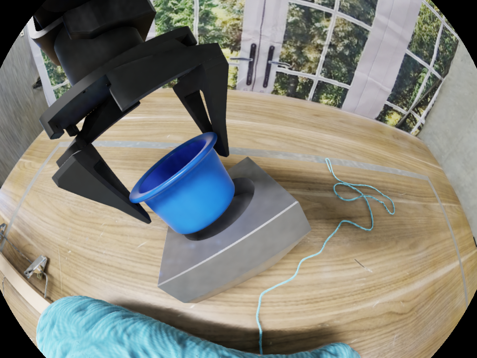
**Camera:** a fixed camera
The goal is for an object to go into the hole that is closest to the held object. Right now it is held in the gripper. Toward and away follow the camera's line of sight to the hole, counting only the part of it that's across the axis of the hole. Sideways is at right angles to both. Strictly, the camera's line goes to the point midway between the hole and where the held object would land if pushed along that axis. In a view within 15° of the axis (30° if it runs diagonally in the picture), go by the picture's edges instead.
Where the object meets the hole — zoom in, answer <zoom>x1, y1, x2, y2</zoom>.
<zoom>110, 120, 280, 290</zoom>
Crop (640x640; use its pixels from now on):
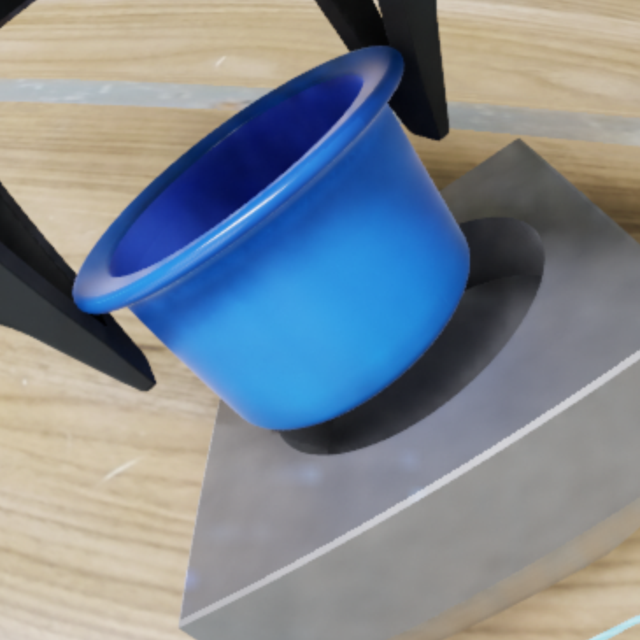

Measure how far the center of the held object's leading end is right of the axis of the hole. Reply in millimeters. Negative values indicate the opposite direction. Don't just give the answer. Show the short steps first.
Leading end at (348, 320), hole at (400, 323)
Gap along the axis ≈ 3.4 mm
Pushed straight in, it lands at (357, 330)
Its miss has a component of 37.5 px left
Scale that way ≈ 4.5 px/mm
Offset = 37.5 / 4.5 = 8.3 mm
So: -8.3

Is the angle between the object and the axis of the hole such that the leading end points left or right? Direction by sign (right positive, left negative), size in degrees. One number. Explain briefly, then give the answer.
Leading end at (348, 320)
30 mm back along its center line: (269, 220)
If it were straight, that would be at (264, 220)
The difference has a component of 3.8 px right
At about 4.73 px/mm, that's 3.8 / 4.73 = 0.8 mm
Its tail end leans asin(0.8 / 30) = 2° that way, so its leading end points left
So: -2

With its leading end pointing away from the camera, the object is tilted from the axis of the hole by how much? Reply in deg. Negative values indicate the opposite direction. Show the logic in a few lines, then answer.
If it were straight, the object would be seen about 67° from end-on
It's seen about 62° from end-on
Its tail end leans 67 - 62 = 5° towards the camera, so its leading end points away from the camera
So: 5

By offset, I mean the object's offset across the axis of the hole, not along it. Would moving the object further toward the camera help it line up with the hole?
Yes

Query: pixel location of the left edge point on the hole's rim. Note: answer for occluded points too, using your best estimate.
(276, 427)

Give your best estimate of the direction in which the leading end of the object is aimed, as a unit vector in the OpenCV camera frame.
[0.46, 0.75, 0.47]

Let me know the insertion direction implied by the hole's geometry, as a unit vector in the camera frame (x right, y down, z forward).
[0.52, 0.76, 0.40]
